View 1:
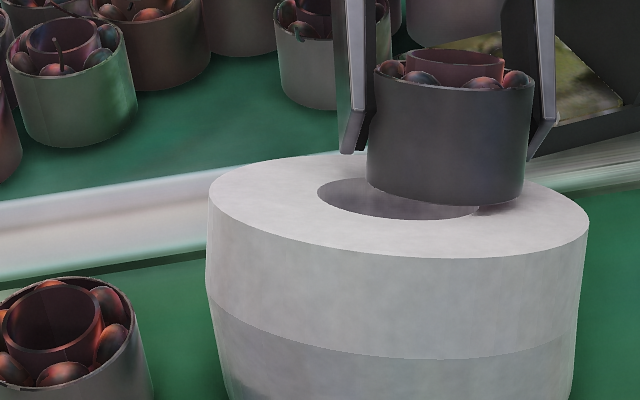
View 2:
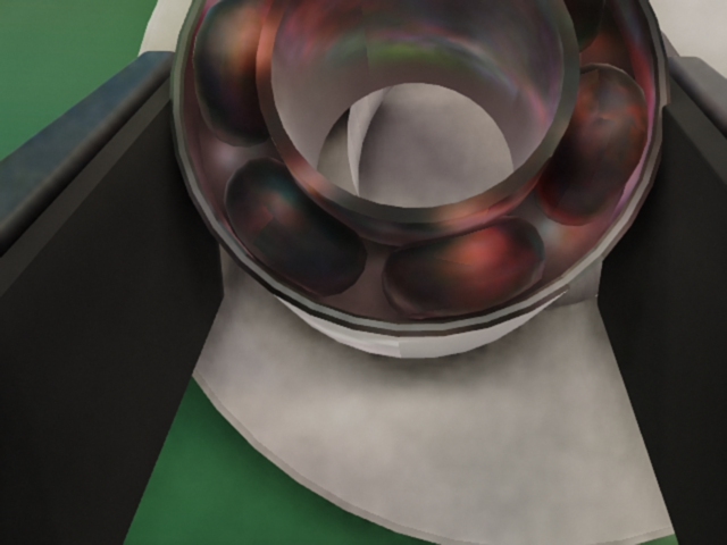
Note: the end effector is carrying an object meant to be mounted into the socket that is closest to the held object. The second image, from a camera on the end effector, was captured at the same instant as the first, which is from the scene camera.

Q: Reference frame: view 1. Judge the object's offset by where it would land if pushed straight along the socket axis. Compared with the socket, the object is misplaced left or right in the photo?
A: Right

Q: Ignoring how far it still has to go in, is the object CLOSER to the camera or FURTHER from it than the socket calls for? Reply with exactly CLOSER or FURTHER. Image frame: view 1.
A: FURTHER

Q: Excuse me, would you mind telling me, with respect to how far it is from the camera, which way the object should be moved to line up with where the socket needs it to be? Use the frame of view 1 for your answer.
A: Nearer the camera
